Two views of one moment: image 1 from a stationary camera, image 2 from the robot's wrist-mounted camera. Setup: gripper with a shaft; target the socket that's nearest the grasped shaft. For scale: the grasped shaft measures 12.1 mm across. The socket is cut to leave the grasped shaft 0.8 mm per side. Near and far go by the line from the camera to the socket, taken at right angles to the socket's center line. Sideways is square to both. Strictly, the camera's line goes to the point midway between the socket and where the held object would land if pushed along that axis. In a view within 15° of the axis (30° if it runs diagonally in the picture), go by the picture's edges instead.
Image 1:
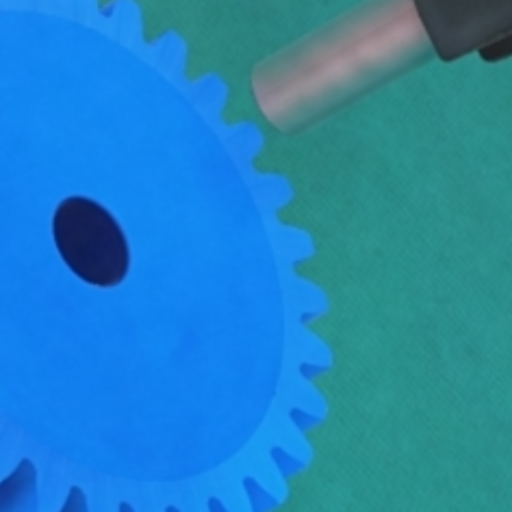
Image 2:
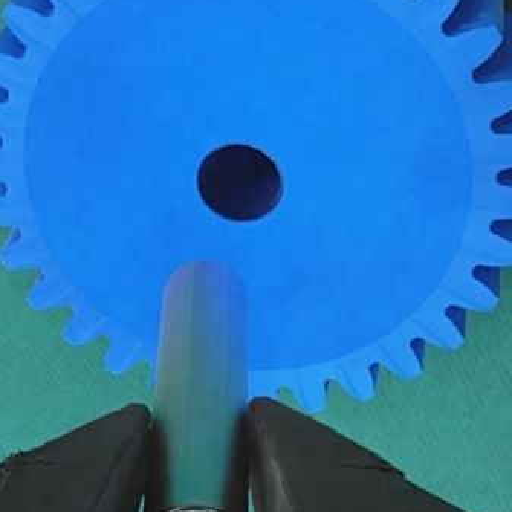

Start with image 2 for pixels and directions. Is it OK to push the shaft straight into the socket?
No. Swing the shaft's rear end 9 deg left, pivoting on its leading end. Shift the shaft 1 mm left and 3 mm away from the camera. Then push it straight in.
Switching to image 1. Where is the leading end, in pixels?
(277, 100)
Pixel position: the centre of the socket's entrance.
(91, 241)
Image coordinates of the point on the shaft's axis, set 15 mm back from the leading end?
(357, 53)
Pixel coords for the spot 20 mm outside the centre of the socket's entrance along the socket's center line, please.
(178, 185)
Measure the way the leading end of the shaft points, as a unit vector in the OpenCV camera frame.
[-0.75, 0.42, 0.51]
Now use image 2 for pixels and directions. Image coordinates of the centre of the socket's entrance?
(239, 183)
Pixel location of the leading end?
(205, 294)
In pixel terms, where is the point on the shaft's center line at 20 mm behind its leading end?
(202, 375)
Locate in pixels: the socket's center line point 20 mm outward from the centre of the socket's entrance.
(219, 239)
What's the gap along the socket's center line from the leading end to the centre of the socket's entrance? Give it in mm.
42 mm
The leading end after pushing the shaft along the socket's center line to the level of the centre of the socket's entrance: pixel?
(250, 167)
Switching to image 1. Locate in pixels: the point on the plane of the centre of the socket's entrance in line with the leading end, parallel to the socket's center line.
(90, 220)
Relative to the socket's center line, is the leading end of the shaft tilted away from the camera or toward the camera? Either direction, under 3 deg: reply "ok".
Toward
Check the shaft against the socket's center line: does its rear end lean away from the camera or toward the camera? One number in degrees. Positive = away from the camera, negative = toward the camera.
9
